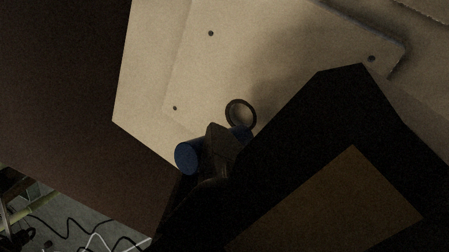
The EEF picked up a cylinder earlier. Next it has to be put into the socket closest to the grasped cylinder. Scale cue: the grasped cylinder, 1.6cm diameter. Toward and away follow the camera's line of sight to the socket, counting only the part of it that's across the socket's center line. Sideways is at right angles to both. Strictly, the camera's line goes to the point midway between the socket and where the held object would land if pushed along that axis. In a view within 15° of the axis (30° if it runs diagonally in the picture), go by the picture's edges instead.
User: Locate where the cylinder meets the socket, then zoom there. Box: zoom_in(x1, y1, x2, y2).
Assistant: zoom_in(120, 90, 280, 250)
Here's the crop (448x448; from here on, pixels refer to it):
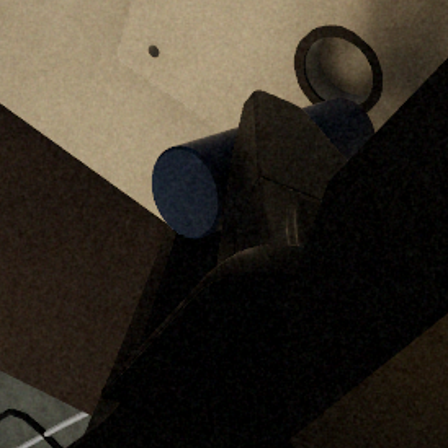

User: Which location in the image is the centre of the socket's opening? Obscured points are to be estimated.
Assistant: [337, 73]

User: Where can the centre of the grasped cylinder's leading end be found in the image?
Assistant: [343, 134]

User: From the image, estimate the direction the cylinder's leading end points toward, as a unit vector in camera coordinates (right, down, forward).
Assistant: [0.59, -0.17, 0.79]

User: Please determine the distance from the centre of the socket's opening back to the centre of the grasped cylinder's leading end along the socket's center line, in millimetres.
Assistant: 12.7 mm

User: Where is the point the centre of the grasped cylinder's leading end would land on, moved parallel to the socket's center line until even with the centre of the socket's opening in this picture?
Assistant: [368, 110]

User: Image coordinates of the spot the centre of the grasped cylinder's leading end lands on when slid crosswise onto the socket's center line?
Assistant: [310, 95]

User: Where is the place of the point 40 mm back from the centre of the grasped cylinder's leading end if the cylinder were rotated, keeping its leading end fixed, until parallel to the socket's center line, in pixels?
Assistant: [244, 231]

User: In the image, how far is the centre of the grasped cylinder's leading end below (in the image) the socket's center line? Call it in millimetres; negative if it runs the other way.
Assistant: 10.8

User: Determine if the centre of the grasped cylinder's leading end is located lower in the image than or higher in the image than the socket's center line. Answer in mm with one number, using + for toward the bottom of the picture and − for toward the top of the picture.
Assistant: 10.8

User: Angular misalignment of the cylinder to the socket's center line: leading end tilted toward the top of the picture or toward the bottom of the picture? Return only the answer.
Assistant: down

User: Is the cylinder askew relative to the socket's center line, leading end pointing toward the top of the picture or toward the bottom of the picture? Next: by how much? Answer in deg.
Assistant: down, 14°
